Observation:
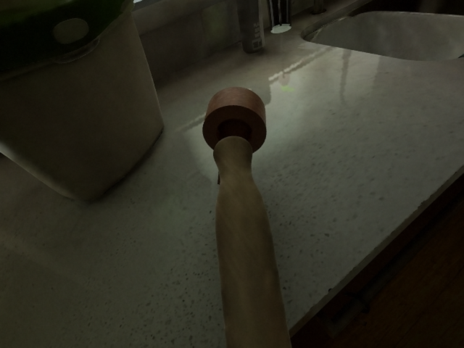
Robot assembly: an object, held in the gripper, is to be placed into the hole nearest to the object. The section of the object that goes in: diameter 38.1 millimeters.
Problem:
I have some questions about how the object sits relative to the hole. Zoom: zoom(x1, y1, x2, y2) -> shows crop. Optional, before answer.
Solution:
zoom(150, 30, 400, 280)
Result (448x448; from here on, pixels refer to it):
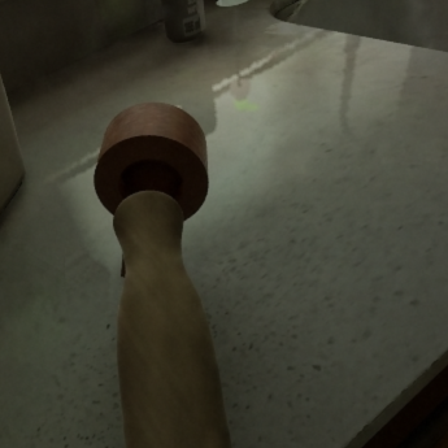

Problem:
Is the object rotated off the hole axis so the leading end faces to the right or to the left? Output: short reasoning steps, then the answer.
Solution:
Leading end at [147, 214]
50 mm back along its center line: [156, 283]
If it were straight, that would be at [140, 285]
The difference has a component of 15.9 px to the right
At about 2.16 px/mm, that's 15.9 / 2.16 = 7.4 mm
Its back end leans asin(7.4 / 50) = 9° that way, so its leading end points to the left
Answer: Left

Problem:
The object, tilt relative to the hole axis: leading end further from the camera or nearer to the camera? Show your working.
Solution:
Leading end at [147, 214]
50 mm back along its center line: [156, 283]
If it were straight, that would be at [140, 285]
The difference has a component of 3.2 px nearer to the camera
At about 1.36 px/mm, that's 3.2 / 1.36 = 2.4 mm
Its back end leans asin(2.4 / 50) = 3° that way, so its leading end points further from the camera
Answer: Further
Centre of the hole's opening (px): [150, 187]
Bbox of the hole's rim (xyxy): [118, 159, 183, 211]
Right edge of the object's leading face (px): [178, 215]
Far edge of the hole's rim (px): [148, 211]
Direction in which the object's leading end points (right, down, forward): [-0.08, -0.71, 0.70]
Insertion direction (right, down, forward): [0.07, -0.73, 0.68]
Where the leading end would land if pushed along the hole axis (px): [150, 183]
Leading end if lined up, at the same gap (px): [147, 218]
